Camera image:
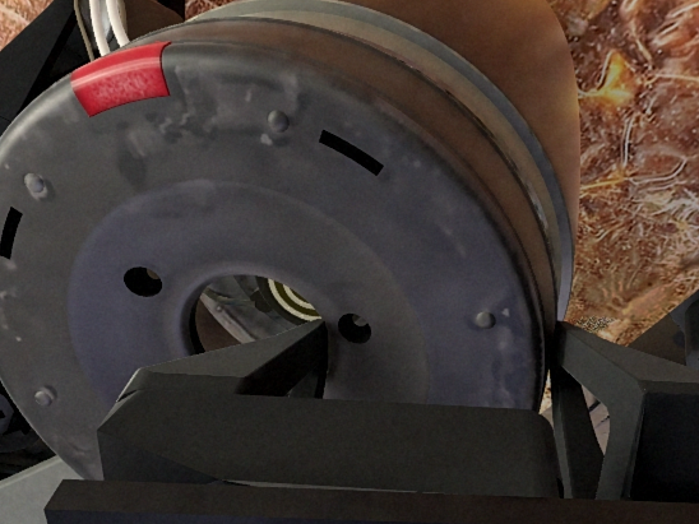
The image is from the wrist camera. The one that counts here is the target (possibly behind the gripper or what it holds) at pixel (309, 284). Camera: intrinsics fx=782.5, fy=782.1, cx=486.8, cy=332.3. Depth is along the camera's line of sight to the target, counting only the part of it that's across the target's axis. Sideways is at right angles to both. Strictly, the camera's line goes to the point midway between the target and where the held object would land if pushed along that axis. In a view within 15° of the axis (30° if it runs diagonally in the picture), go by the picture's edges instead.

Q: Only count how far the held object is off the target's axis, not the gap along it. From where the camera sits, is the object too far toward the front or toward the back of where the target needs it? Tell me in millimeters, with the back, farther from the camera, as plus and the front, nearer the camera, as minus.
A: +3 mm
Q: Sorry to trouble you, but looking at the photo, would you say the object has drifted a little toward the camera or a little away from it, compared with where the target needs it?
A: away
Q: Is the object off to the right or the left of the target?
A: It's off to the left.
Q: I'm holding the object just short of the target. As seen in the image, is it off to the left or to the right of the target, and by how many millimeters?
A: To the left, 2 mm
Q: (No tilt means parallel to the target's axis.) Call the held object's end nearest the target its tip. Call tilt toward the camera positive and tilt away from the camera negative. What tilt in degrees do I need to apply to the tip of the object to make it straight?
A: +6°
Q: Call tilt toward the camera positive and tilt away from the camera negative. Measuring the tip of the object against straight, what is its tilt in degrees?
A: -6°
